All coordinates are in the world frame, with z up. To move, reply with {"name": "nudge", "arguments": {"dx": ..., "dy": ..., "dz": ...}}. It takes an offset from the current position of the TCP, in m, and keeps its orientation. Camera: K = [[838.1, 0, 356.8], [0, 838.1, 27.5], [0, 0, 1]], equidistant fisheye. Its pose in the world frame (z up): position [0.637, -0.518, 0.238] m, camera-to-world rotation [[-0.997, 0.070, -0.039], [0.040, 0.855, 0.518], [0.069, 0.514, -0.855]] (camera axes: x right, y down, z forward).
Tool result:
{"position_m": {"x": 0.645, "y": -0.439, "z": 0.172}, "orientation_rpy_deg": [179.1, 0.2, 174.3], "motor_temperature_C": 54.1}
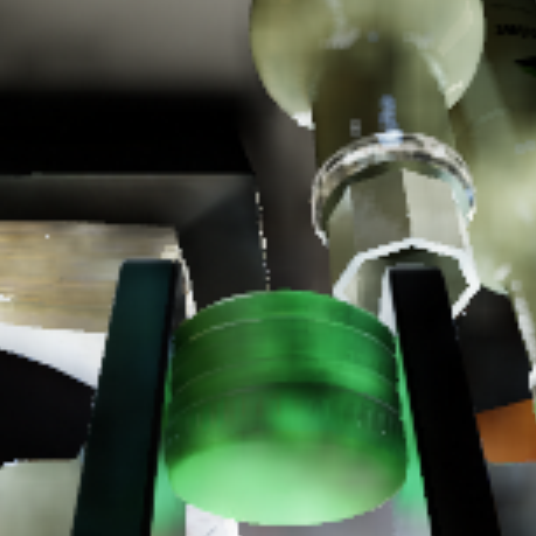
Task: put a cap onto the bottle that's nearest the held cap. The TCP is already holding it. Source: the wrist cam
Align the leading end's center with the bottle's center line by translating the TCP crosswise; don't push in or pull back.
{"name": "nudge", "arguments": {"dx": -0.016, "dy": 0.013, "dz": 0.000}}

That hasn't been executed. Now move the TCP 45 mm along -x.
{"name": "nudge", "arguments": {"dx": -0.045, "dy": 0.000, "dz": 0.000}}
